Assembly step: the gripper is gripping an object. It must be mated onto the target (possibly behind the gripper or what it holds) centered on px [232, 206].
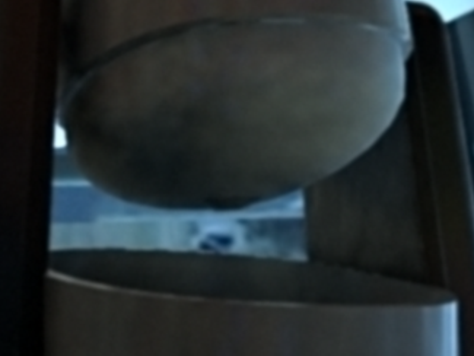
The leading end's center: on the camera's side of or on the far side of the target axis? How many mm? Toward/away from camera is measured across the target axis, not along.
2 mm to the camera's side
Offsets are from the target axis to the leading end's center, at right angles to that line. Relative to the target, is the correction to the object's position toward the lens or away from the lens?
Away from the lens
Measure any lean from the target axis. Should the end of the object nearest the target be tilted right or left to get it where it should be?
left
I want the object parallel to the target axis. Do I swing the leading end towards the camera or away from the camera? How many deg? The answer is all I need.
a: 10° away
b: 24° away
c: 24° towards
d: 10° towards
a
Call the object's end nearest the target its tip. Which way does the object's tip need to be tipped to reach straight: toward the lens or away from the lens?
Away from the lens, by 10°.
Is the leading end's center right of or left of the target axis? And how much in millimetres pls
2 mm left
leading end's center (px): (215, 270)
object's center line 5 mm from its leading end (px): (213, 335)
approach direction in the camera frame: [-0.07, -0.91, 0.42]
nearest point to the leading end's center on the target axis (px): (239, 271)
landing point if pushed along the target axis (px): (209, 204)
